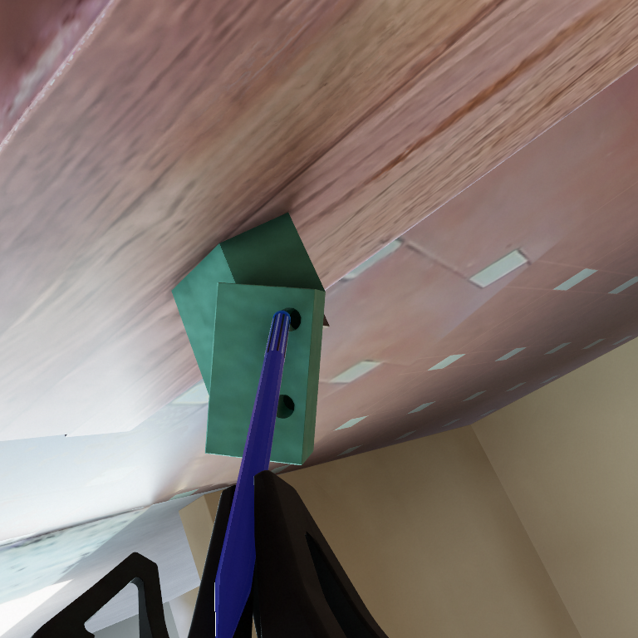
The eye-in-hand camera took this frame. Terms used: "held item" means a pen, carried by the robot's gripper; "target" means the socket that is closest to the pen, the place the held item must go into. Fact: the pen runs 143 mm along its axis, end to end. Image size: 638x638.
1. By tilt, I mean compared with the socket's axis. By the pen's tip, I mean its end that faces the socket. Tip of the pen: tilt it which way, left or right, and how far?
9° to the right
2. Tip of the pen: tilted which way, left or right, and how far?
9° to the left
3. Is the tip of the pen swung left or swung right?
It's swung left.
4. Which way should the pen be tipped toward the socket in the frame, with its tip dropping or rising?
dropping
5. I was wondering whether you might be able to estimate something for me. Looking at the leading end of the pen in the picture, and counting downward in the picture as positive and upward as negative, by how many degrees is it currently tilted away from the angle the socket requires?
-22°
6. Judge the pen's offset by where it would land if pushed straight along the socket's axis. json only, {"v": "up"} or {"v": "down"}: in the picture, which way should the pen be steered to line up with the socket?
{"v": "down"}
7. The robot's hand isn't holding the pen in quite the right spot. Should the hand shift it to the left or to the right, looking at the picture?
It should shift it to the right.
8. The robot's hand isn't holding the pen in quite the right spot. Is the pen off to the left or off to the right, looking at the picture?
It's off to the left.
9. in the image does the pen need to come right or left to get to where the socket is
right
